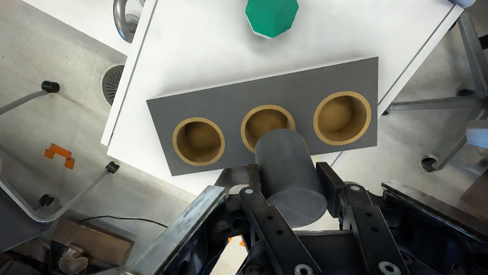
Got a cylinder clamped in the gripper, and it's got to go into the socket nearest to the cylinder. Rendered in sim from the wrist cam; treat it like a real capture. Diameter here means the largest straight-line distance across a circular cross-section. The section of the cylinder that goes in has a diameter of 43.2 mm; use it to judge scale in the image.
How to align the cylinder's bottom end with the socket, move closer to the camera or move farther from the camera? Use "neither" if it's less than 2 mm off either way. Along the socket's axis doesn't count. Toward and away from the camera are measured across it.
Closer
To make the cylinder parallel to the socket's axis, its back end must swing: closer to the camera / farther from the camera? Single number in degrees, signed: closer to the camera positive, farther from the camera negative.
16
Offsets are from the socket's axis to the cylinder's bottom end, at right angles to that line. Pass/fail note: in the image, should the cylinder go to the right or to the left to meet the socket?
To the left
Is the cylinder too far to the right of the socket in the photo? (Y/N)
Y
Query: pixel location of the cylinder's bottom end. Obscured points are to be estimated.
(279, 148)
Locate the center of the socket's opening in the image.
(267, 131)
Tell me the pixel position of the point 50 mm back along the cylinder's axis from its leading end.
(290, 195)
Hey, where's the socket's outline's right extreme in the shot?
(291, 126)
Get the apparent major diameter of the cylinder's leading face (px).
51 px
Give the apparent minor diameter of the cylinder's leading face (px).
38 px
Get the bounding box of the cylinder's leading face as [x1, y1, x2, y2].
[254, 127, 305, 166]
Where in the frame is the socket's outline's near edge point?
(263, 109)
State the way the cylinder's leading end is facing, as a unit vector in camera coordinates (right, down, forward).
[-0.02, -0.61, 0.80]
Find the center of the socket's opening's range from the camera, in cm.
22.1 cm
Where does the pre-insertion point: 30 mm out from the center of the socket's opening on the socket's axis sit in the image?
(269, 143)
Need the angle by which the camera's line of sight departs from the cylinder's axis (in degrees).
41°
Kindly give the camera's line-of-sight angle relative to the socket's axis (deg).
20°
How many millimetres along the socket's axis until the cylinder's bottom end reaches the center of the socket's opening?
Can't tell exactly at this size: probably 10 to 33 mm. A closer look would help.
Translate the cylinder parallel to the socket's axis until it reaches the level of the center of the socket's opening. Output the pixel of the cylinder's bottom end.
(277, 137)
